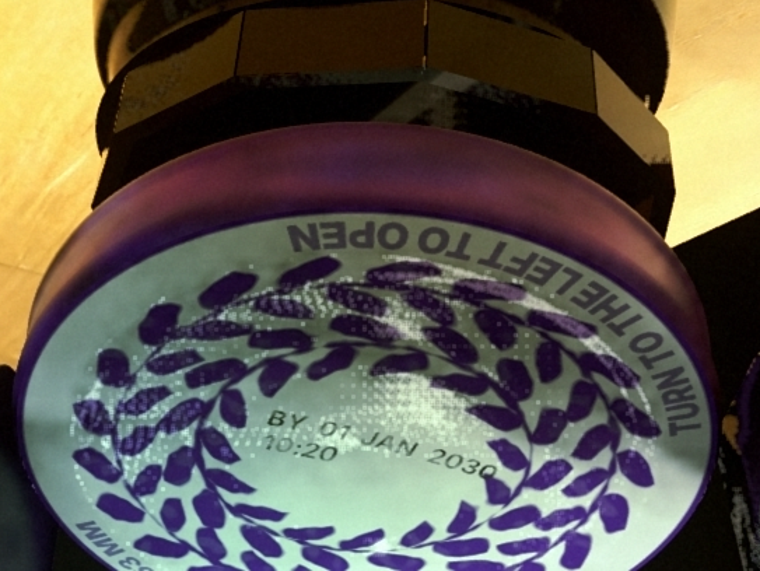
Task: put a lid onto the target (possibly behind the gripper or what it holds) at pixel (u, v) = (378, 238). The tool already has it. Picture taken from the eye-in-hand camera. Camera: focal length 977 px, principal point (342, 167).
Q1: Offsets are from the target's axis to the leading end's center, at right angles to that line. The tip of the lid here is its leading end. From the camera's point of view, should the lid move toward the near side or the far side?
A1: Toward the near side.
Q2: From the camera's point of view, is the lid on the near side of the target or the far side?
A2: The far side.
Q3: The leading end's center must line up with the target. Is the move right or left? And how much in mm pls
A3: Right, 0.6 mm
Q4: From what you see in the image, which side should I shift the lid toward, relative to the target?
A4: The right
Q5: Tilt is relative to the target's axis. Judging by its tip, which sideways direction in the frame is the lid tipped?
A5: Left
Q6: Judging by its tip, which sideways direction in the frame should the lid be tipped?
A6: Right
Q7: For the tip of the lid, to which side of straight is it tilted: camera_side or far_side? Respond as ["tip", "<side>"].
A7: ["tip", "far_side"]
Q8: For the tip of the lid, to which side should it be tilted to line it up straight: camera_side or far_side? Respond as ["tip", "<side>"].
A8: ["tip", "camera_side"]
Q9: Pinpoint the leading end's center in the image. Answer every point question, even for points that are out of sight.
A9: (364, 392)
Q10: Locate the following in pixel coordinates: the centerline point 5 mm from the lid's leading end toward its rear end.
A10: (363, 433)
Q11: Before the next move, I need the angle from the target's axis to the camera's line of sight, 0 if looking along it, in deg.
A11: 63 deg
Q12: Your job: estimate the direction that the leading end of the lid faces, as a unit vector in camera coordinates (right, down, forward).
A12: [0.03, -0.60, 0.80]
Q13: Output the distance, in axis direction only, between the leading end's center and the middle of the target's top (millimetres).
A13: 15.9 mm
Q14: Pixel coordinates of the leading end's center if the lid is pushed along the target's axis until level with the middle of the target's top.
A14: (372, 249)
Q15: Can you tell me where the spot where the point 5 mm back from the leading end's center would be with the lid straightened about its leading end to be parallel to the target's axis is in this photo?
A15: (361, 442)
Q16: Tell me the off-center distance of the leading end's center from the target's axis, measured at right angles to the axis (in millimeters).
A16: 2.9 mm
